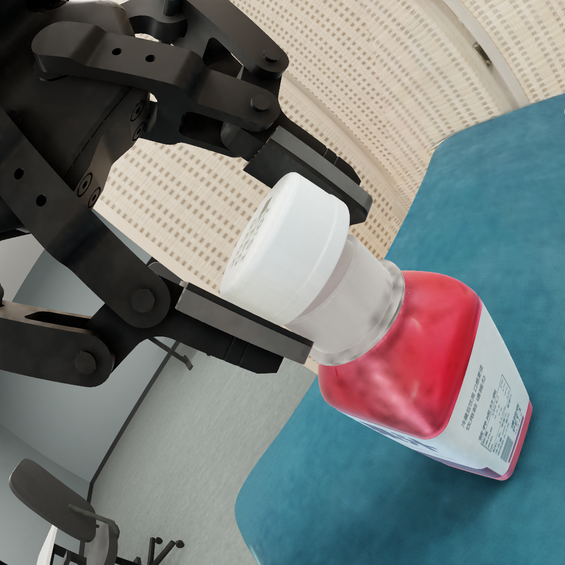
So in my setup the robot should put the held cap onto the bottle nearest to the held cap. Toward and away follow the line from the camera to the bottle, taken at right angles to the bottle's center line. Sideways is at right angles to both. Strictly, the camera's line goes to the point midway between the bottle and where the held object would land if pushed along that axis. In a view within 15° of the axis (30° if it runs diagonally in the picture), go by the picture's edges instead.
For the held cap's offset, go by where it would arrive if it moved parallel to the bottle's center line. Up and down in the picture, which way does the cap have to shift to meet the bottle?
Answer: Down
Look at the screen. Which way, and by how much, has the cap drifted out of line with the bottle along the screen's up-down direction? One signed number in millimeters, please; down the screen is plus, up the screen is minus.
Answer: -1 mm
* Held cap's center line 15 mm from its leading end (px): [258, 235]
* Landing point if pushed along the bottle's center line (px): [318, 274]
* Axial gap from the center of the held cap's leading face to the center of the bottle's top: 6 mm
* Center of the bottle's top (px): [314, 276]
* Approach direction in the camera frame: [0.73, 0.59, 0.33]
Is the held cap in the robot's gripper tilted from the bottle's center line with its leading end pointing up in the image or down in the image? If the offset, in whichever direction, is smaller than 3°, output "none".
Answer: Up
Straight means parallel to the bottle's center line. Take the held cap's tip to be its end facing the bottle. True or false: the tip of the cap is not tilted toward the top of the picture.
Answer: False
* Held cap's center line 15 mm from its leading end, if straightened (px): [264, 227]
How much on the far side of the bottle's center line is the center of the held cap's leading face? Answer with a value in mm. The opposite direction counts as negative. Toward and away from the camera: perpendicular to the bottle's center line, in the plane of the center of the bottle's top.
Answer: -1
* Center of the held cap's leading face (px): [303, 261]
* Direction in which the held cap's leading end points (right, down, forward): [0.84, 0.45, 0.31]
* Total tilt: 10°
